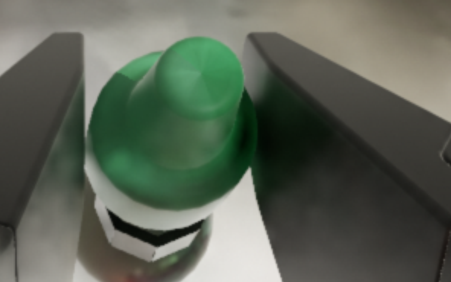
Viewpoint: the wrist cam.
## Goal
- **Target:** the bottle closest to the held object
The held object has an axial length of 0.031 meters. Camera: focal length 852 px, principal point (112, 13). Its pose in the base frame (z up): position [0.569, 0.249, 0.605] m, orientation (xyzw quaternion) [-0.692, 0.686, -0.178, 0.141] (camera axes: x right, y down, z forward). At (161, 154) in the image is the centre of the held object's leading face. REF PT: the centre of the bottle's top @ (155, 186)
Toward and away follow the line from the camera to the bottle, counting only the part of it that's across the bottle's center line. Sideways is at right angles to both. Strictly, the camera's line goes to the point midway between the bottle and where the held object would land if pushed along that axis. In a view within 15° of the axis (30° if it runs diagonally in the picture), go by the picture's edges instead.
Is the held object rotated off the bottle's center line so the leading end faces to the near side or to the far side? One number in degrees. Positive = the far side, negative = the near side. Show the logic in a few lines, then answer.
If it were straight, the held object would be seen about 18° from end-on
It's seen about 16° from end-on
Its upper end leans 18 - 16 = 2° to the near side, so its leading end points to the far side
So: 2
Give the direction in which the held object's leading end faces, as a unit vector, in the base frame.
[0.02, -0.03, -1.00]
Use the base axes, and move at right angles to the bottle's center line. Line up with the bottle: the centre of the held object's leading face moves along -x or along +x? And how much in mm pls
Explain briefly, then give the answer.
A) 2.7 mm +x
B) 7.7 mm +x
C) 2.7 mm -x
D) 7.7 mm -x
Move right ≈ 0.8 mm, along [-0.36, -0.93, 0.00]
Move to the far side ≈ -2.6 mm, along [0.93, -0.36, 0.00]
x: 0.8 × -0.36 + -2.6 × 0.93 = -2.7 mm
So: C
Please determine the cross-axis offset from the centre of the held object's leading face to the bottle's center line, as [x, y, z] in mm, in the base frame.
[-2.7, 0.2, 0.0]
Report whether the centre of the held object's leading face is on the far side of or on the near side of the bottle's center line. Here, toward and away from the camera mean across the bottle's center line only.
Far side
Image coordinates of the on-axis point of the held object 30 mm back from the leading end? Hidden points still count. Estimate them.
(185, 71)
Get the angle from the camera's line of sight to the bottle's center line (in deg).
16°
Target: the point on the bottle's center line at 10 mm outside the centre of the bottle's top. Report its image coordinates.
(163, 166)
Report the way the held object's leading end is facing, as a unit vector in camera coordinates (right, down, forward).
[-0.03, 0.42, 0.91]
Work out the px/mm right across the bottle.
7.4
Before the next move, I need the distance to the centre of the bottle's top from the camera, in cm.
11.8 cm
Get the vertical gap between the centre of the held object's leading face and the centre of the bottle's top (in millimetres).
6.3 mm
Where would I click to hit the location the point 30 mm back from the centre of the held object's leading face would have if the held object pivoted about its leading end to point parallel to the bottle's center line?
(193, 66)
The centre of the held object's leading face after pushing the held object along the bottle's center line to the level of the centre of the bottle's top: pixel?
(156, 167)
